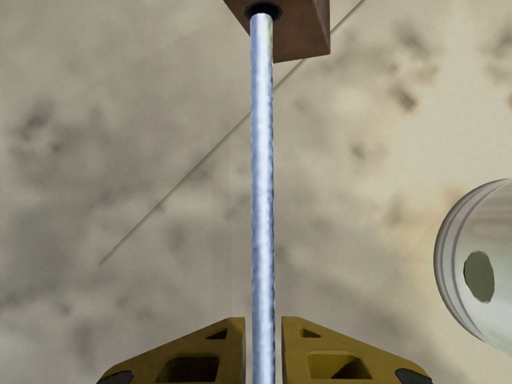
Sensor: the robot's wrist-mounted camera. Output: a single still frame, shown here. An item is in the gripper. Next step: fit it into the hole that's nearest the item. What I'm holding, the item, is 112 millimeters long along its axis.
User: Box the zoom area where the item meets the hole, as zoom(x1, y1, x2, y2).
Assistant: zoom(180, 0, 320, 140)
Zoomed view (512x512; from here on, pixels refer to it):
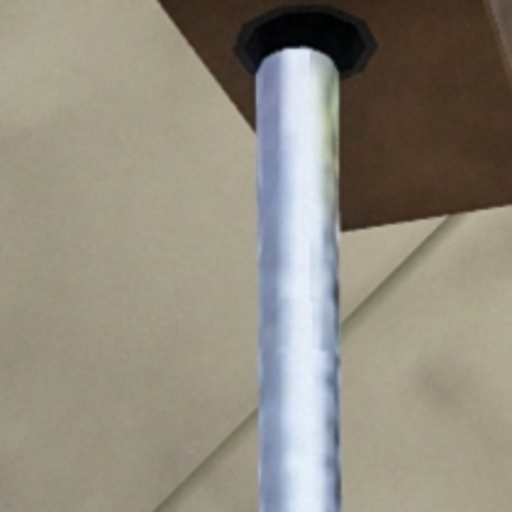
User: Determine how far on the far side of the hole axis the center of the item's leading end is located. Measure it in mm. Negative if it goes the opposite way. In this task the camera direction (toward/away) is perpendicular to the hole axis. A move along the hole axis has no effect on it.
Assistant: -2
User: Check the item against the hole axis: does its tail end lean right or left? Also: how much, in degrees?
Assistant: 0°
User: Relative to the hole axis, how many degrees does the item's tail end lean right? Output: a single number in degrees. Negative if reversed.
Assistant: 0
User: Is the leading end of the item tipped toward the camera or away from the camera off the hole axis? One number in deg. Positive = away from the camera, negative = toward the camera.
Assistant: -2
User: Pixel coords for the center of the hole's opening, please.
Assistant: (305, 48)
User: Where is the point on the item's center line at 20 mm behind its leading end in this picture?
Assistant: (299, 326)
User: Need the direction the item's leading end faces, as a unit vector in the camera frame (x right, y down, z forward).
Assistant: [-0.01, -1.00, 0.04]
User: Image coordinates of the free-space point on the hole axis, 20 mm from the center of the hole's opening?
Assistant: (306, 300)
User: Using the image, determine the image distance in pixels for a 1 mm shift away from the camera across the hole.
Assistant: 7.6
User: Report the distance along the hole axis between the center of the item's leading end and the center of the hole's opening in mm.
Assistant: 2 mm
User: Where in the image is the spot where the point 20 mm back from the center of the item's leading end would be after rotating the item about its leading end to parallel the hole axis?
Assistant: (297, 324)
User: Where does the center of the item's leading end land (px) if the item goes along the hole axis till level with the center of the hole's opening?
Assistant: (296, 36)
